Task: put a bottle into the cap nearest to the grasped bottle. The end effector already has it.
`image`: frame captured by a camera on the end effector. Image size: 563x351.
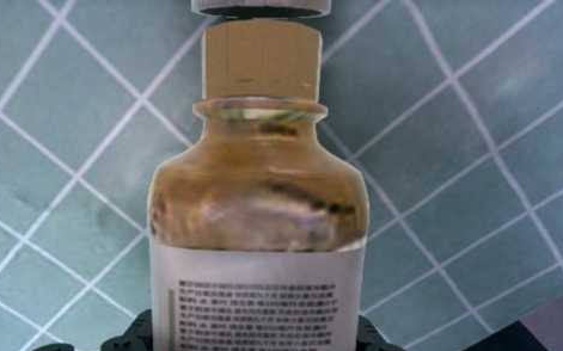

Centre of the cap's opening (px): (260, 13)
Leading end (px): (261, 38)
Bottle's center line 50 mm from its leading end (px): (257, 205)
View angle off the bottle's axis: 76°
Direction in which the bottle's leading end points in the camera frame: [0.02, -0.96, -0.27]
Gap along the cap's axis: 7.0 mm
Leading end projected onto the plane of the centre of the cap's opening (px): (262, 10)
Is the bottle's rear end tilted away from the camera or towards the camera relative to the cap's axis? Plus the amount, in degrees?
Towards, 13°
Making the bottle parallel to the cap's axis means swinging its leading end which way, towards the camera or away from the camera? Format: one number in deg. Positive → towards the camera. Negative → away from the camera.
13
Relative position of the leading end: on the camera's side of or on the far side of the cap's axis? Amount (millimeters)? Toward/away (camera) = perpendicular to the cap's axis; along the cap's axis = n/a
Can't tell exactly from this view: somewhere between 12.0 mm to the camera's side and 4.0 mm to the far side. I'd look again from closer, or from another side.
